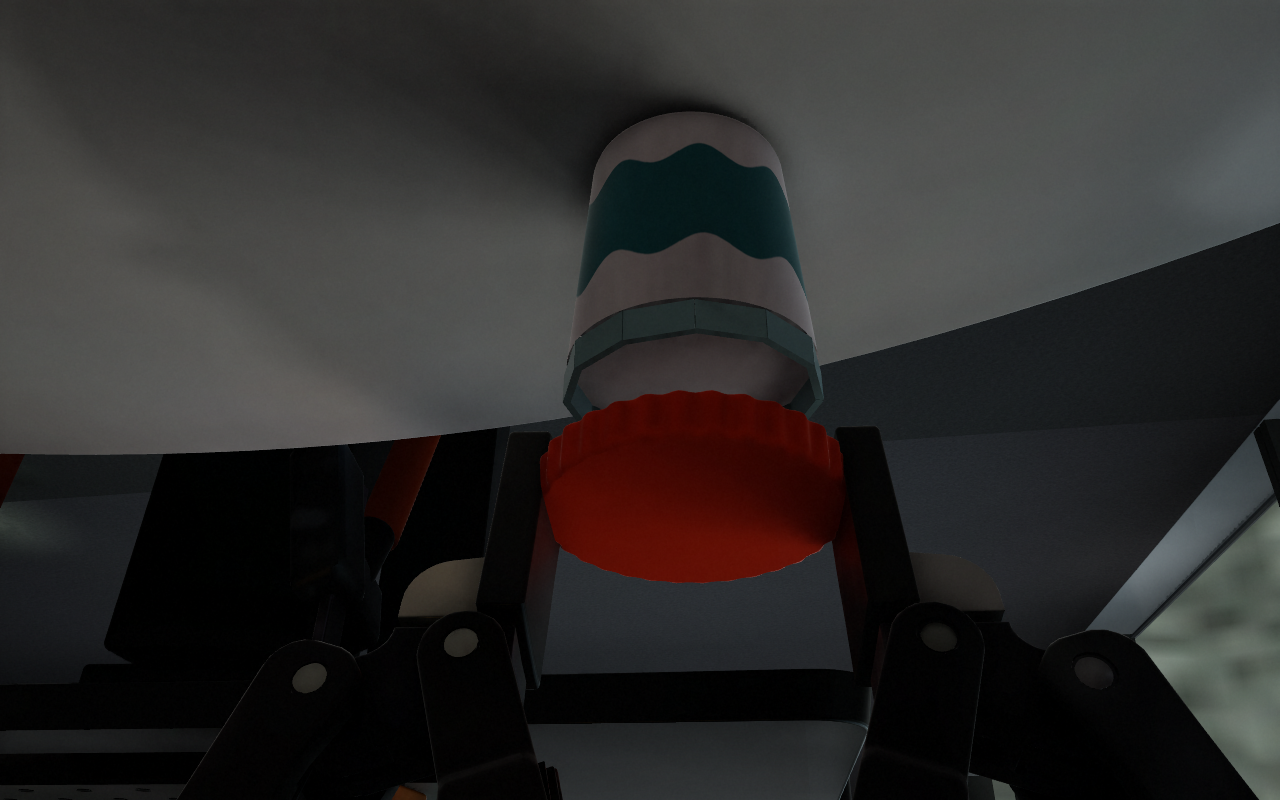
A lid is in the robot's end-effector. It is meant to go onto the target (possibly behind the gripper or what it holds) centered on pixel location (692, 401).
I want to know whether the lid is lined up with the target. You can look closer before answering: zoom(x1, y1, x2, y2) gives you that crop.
zoom(430, 200, 950, 720)
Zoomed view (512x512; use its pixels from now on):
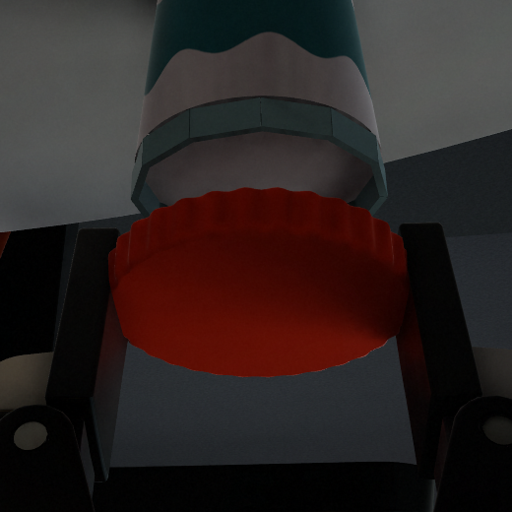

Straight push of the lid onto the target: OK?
No. Tilt the lid's tail end 6° further from the camera, pivoting on its leading end. Then push it straight on.
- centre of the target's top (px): [258, 198]
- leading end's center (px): [257, 273]
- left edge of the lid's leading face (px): [107, 276]
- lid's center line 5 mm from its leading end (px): [258, 299]
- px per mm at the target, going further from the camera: 2.8
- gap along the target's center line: 14.7 mm
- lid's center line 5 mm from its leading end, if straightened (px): [258, 300]
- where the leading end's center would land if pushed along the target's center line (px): [256, 199]
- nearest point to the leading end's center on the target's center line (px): [260, 272]
